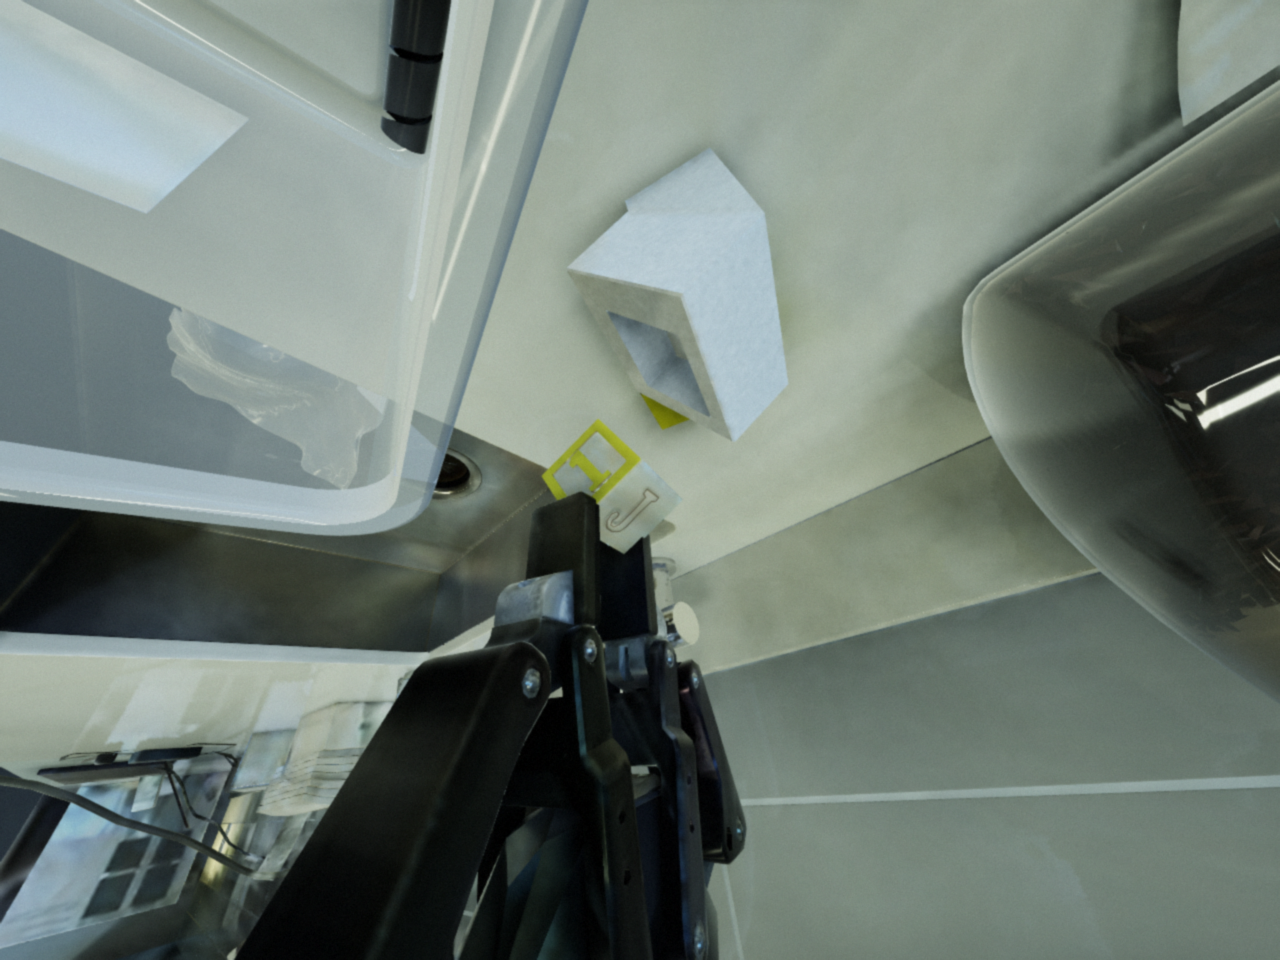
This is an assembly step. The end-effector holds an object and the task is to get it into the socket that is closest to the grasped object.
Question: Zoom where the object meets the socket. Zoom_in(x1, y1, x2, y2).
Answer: zoom_in(530, 190, 880, 540)
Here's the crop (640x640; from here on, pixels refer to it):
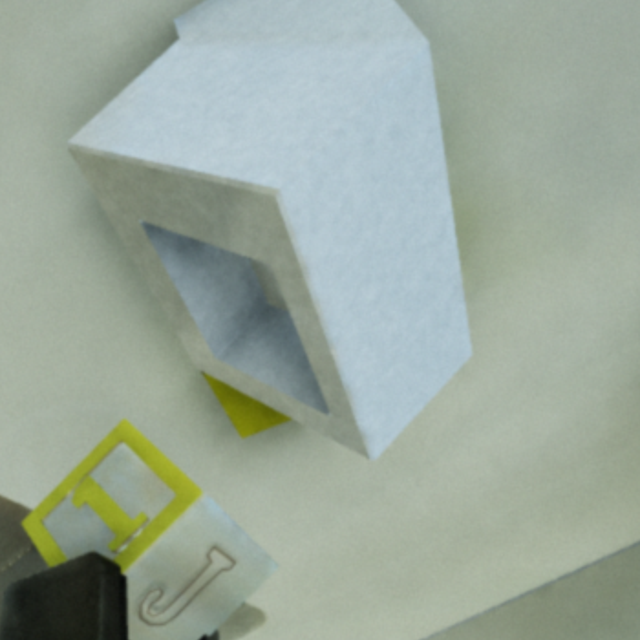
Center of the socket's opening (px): [237, 320]
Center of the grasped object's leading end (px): [203, 492]
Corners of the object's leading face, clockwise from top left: [124, 417], [202, 489], [280, 567], [203, 495]
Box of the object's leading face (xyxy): [124, 417, 280, 567]
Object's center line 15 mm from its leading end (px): [150, 548]
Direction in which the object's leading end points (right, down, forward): [0.69, -0.72, -0.03]
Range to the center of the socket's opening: 12.9 cm
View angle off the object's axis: 89°
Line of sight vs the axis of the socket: 69°
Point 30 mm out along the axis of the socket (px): [122, 435]

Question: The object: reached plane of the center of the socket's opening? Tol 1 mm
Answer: No
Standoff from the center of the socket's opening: 25.5 mm
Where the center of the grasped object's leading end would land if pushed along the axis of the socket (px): [290, 401]

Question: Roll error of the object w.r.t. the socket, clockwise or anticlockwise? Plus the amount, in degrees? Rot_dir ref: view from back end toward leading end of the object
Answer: 3° anticlockwise

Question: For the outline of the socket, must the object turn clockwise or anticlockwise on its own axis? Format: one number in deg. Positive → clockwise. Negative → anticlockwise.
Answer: +3

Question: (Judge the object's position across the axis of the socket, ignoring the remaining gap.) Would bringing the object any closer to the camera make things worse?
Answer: No

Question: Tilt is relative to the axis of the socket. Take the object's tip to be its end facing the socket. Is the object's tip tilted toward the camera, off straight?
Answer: Yes.
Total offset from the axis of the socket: 20.5 mm
